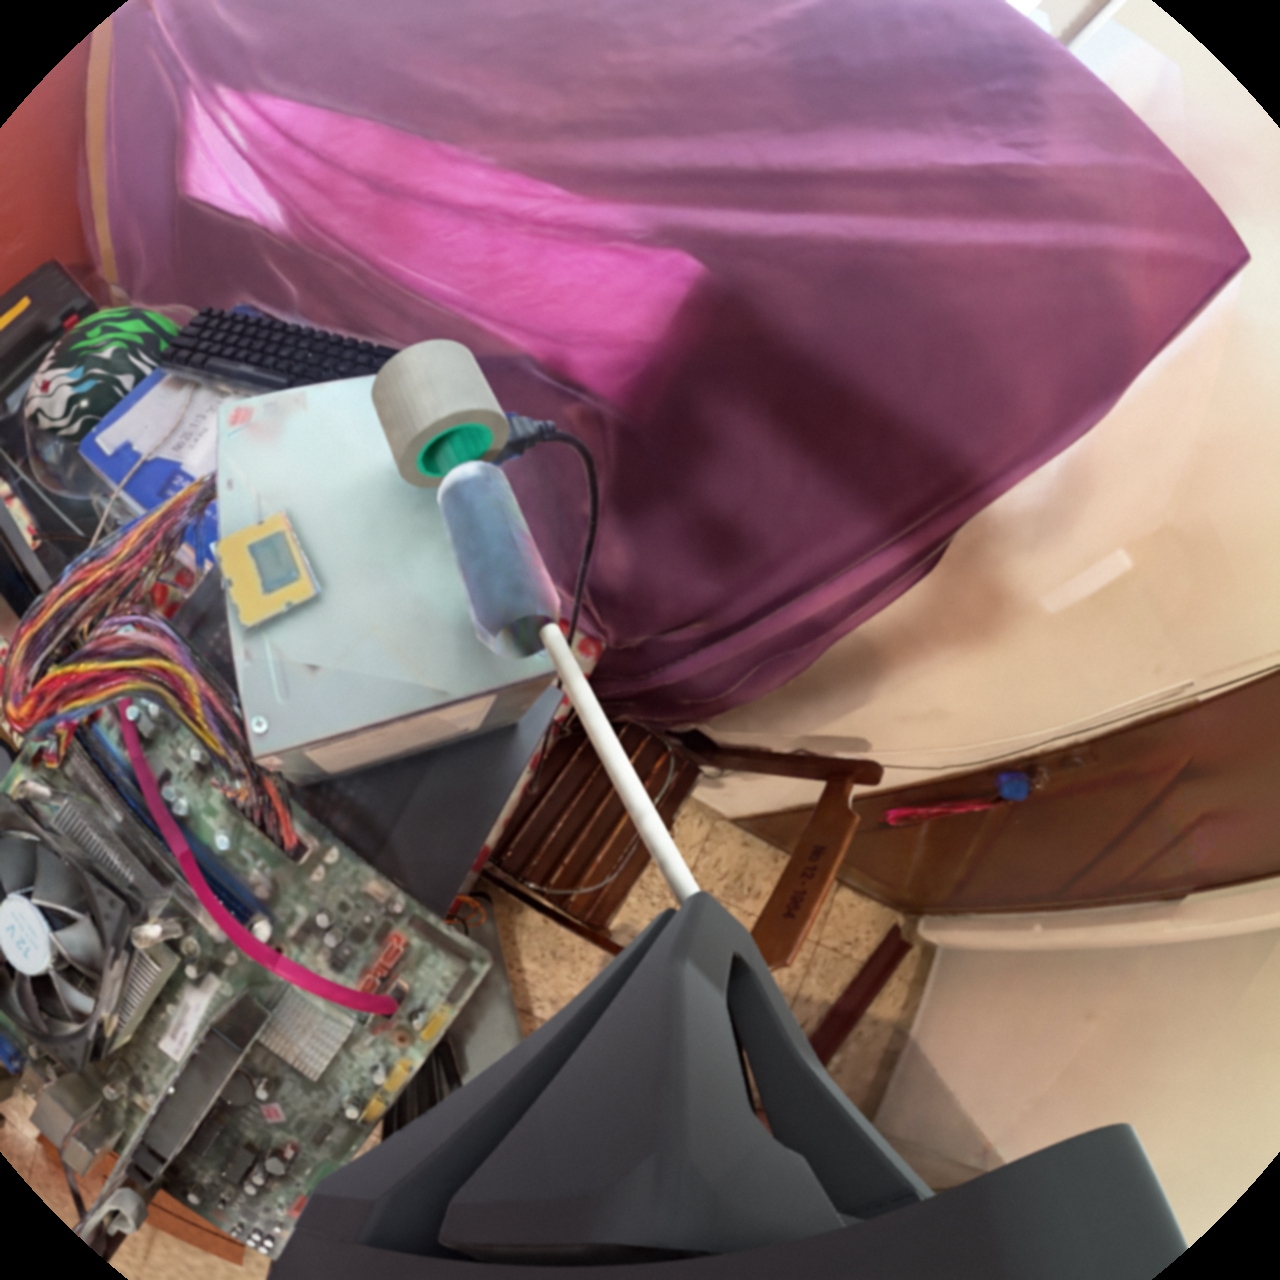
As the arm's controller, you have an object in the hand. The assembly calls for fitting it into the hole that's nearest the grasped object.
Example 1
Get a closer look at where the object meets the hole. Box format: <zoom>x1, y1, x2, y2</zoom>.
<zoom>310, 360, 650, 700</zoom>
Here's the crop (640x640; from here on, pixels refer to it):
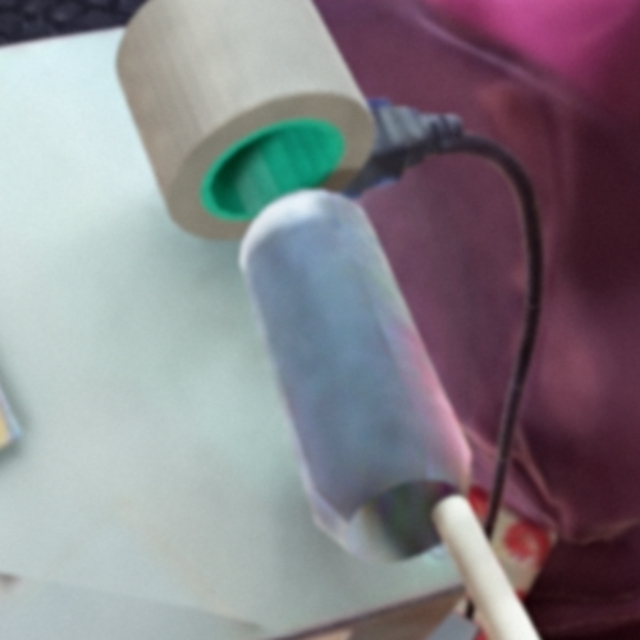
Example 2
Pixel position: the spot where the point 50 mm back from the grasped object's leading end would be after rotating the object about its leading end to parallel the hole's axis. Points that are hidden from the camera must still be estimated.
(428, 493)
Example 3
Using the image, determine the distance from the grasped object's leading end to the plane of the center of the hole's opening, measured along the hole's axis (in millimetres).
13.9 mm
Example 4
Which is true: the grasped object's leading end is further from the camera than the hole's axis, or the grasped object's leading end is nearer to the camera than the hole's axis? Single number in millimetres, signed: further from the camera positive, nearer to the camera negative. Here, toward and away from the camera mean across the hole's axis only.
-0.5
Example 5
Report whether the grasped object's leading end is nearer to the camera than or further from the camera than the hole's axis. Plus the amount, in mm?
nearer, 0.5 mm
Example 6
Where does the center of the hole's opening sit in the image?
(273, 171)
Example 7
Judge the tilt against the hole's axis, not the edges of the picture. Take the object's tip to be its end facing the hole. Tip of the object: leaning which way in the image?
Right
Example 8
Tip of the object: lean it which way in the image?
Left
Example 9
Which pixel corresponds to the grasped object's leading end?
(300, 232)
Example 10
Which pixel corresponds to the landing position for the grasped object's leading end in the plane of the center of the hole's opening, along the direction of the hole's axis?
(271, 170)
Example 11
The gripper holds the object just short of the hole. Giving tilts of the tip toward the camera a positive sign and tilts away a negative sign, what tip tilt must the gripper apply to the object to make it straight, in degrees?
+22°
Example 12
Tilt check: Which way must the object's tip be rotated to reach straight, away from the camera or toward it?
The tip must be rotated 22° toward the camera.
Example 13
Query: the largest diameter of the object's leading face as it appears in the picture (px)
112 px
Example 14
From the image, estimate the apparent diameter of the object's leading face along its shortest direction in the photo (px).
86 px
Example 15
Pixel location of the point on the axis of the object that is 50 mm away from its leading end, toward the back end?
(385, 443)
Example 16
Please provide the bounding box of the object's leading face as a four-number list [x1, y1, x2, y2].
[245, 185, 354, 276]
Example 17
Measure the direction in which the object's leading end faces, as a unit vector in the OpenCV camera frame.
[-0.42, -0.75, 0.51]
